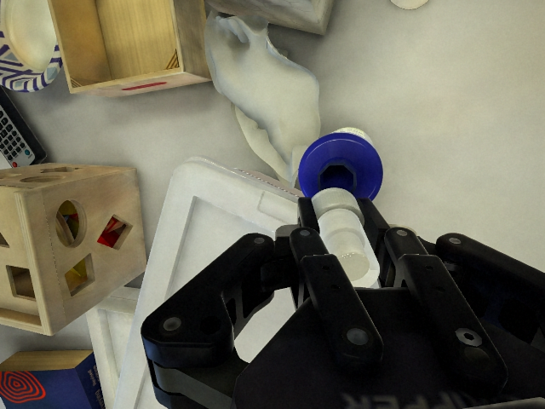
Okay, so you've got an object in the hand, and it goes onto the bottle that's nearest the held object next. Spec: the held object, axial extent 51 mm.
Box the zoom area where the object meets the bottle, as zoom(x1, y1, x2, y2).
zoom(220, 140, 410, 330)
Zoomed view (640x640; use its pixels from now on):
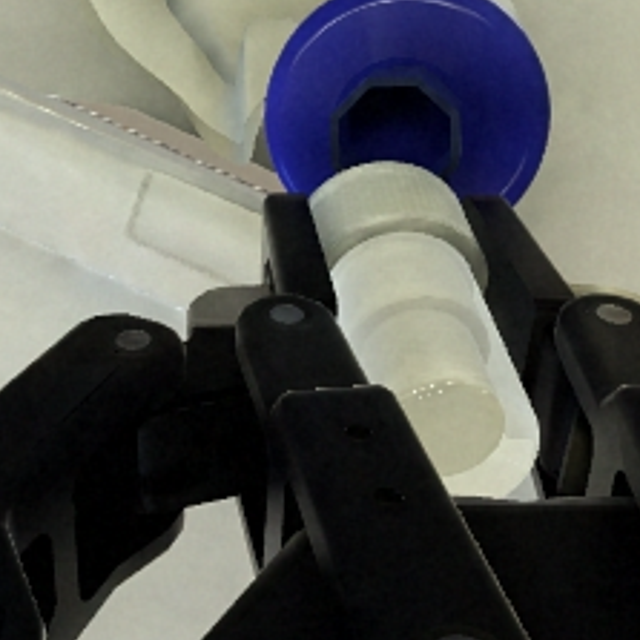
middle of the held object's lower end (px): (378, 238)
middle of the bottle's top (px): (394, 141)
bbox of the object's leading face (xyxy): [293, 161, 464, 309]
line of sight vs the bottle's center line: 11.3 degrees
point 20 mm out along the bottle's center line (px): (384, 166)
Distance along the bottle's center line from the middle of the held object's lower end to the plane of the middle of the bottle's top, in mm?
Hard to tell when looking along the axis: roughly 0 to 10 mm. A side view would help.
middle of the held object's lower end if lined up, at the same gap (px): (391, 147)
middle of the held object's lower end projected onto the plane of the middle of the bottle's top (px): (381, 229)
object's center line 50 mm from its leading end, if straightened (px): (342, 354)
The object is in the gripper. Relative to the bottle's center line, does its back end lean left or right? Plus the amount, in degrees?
right, 14.7 degrees
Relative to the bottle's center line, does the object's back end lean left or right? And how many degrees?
right, 14.7 degrees
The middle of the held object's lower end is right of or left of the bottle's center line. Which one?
left
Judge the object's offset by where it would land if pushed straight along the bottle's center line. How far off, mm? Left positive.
1.4 mm
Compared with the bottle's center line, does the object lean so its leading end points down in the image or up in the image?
up
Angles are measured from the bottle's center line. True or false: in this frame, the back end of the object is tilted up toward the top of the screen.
False
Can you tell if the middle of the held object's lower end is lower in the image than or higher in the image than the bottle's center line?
lower
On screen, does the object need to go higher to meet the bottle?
Yes
